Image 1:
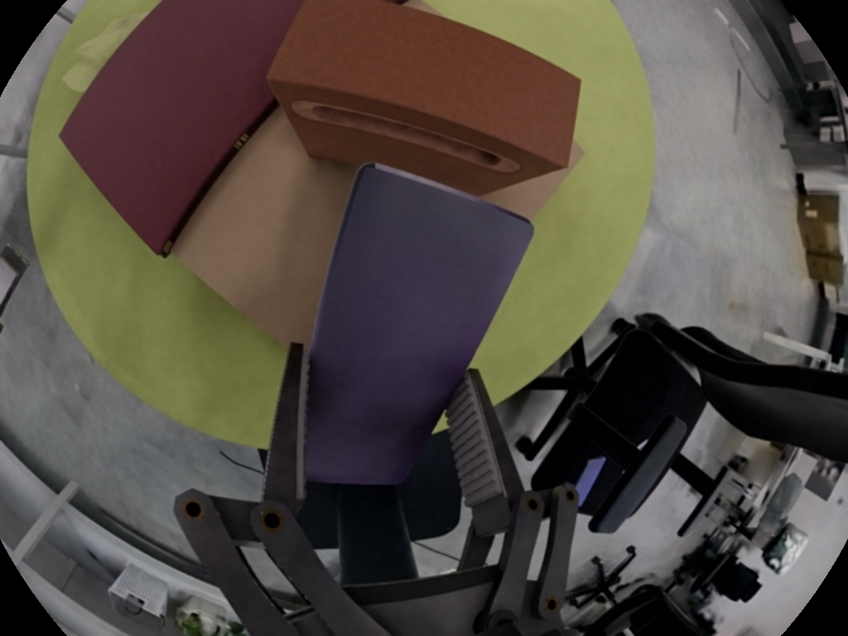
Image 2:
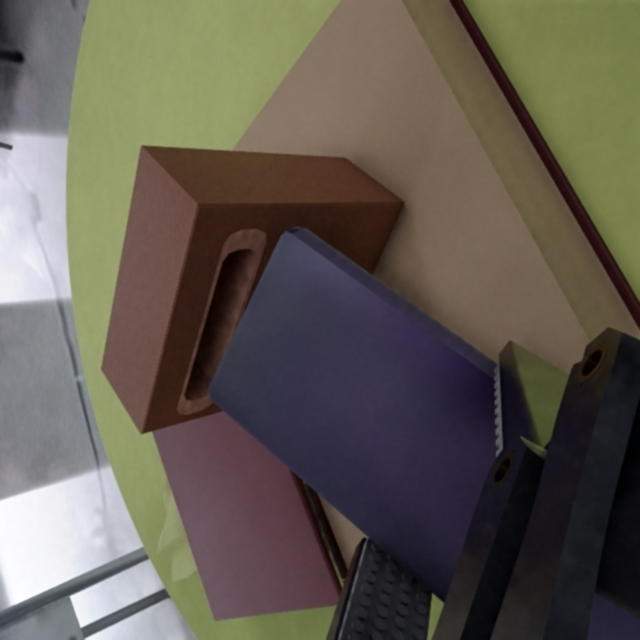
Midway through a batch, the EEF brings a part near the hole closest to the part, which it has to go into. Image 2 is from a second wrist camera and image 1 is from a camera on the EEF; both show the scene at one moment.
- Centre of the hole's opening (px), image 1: (408, 133)
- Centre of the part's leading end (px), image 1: (458, 190)
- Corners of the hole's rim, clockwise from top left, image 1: (310, 103), (506, 159), (490, 167), (315, 118)
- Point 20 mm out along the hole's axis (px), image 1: (392, 189)
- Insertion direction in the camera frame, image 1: [0.25, -0.95, -0.16]
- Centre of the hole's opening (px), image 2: (218, 330)
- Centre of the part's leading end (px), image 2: (248, 312)
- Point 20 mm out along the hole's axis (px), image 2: (250, 369)
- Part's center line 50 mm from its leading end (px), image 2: (380, 416)
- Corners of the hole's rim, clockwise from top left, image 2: (225, 250), (260, 248), (213, 395), (181, 403)
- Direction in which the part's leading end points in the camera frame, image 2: [-0.76, -0.58, 0.29]
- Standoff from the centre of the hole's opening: 15 mm
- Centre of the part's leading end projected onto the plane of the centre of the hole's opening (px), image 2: (222, 283)
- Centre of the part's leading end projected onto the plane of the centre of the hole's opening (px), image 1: (468, 148)
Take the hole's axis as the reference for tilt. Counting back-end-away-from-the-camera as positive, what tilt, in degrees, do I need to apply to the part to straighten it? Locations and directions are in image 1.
-16 degrees
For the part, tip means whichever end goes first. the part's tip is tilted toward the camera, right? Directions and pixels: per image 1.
yes
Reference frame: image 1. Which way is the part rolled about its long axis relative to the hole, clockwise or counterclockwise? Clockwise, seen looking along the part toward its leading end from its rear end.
Clockwise
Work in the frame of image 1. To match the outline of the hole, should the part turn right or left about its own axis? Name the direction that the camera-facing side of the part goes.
Left
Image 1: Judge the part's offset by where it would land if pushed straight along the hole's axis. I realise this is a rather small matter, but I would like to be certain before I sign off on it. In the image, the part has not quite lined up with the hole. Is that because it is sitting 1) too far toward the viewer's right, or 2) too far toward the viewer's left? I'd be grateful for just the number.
1
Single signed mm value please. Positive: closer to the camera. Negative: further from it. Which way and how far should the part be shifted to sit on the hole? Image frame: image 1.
-1
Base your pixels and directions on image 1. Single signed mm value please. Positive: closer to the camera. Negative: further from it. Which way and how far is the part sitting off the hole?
1
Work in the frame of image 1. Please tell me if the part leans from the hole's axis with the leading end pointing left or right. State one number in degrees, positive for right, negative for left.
6
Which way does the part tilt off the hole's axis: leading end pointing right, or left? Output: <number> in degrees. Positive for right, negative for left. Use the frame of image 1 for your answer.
6
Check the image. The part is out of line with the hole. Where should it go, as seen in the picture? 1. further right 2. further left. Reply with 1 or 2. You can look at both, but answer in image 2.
2
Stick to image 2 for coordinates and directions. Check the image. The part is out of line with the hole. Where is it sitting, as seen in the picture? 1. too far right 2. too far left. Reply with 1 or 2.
1
